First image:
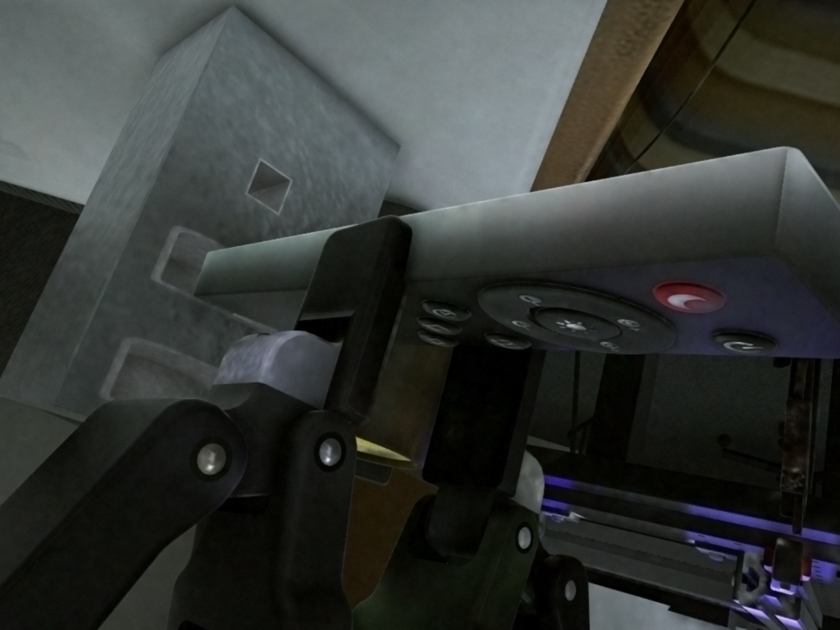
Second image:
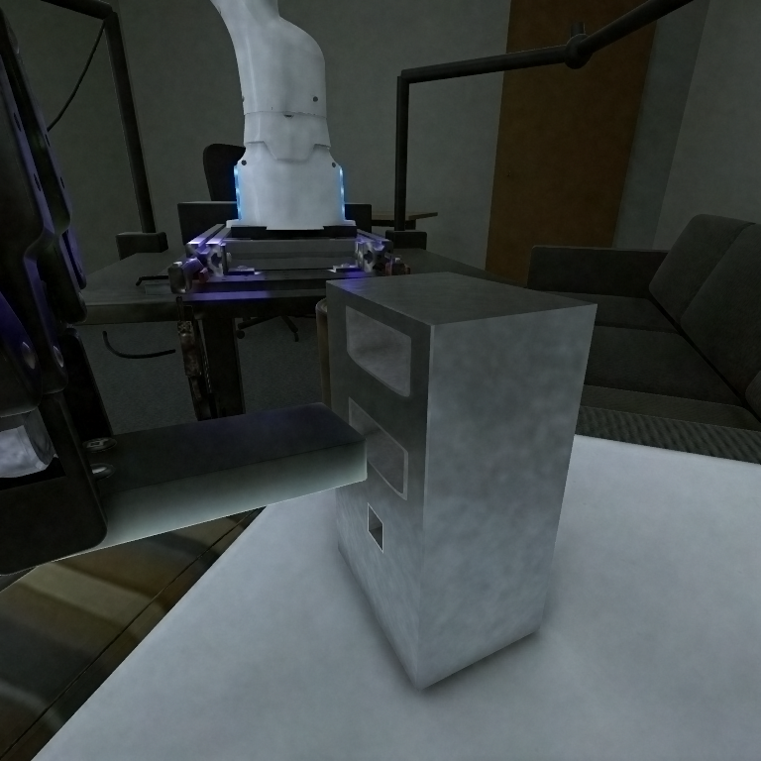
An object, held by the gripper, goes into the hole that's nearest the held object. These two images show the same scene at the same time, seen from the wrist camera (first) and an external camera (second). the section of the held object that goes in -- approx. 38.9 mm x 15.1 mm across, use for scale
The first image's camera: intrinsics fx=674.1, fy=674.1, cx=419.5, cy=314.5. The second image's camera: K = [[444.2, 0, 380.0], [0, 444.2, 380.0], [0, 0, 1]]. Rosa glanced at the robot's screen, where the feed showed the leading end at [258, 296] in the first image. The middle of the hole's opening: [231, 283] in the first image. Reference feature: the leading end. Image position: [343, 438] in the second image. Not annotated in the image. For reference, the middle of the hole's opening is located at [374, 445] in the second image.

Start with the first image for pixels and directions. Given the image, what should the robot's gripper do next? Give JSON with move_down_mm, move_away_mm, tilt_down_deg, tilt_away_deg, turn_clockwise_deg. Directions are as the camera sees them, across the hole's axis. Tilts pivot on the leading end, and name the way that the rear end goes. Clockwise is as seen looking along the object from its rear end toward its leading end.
{"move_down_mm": -4.6, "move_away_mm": -3.2, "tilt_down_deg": -1, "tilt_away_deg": 3, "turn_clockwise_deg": 4}

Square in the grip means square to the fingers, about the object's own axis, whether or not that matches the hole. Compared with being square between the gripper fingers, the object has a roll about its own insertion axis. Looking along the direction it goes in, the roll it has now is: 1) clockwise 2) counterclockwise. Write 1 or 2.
2
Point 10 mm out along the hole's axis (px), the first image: [248, 281]
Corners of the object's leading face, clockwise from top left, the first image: [207, 246], [318, 295], [305, 341], [190, 296]
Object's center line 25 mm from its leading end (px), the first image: [305, 293]
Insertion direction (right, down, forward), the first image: [-0.70, 0.04, 0.71]
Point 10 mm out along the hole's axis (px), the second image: [347, 452]
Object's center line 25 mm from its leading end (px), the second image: [269, 454]
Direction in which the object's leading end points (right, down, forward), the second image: [0.88, -0.13, 0.45]
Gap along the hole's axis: 9.2 mm
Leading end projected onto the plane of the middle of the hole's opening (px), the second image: [368, 433]
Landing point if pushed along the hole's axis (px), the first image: [242, 297]
